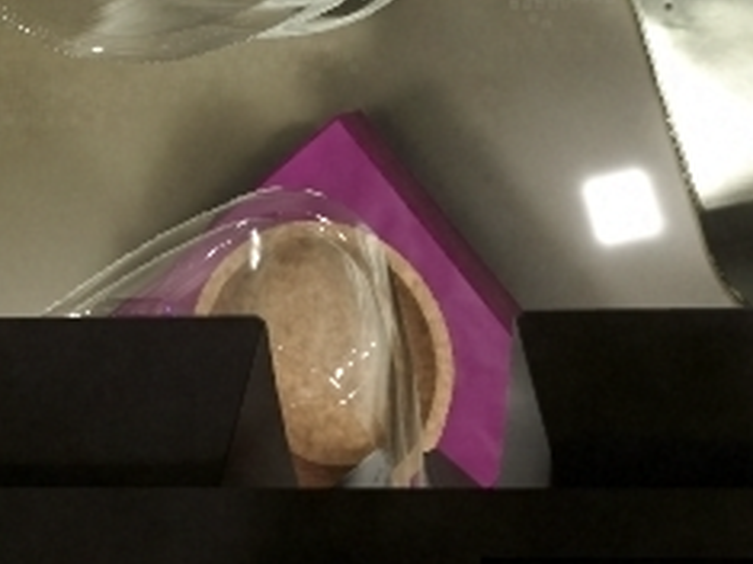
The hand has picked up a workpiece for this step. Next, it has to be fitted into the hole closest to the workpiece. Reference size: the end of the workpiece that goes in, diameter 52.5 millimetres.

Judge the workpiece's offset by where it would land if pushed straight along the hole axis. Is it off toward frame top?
Yes
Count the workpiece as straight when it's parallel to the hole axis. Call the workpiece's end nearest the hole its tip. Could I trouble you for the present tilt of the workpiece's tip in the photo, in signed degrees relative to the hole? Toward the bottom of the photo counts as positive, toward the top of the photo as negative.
-16.9°
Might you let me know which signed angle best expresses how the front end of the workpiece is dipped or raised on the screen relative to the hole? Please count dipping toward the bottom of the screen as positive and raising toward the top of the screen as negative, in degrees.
-16.9°
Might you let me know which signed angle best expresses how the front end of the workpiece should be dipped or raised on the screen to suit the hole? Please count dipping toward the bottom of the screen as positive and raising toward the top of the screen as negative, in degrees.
+16.9°
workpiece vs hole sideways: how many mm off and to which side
4 mm, left
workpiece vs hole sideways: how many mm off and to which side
4 mm, left
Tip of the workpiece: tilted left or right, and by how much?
Left by 3.0°
